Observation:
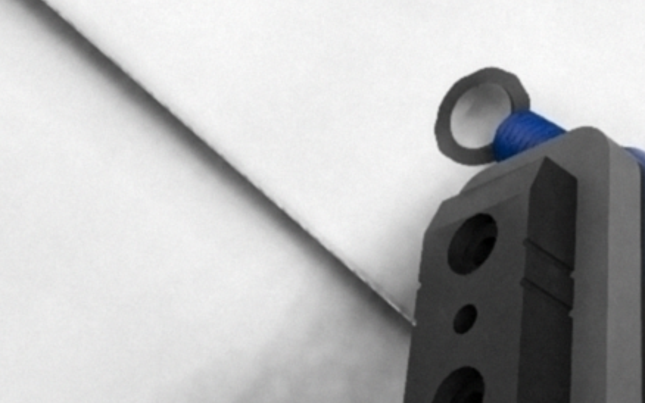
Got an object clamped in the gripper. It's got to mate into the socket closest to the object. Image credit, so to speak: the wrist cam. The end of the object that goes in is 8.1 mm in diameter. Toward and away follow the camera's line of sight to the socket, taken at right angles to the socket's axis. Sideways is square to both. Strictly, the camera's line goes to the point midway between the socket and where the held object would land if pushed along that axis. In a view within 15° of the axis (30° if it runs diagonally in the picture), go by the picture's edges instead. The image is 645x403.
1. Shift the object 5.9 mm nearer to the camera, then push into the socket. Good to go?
No. Swing the object's tail end 3° toward the bottom of the picture, pivoting on its leading end. Then make that move, and push it straight in.
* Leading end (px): (520, 141)
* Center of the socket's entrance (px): (482, 117)
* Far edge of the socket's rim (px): (506, 135)
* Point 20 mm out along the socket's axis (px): (567, 181)
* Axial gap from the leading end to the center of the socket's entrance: 1.1 mm
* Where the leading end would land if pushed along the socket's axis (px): (515, 138)
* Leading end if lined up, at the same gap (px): (487, 120)
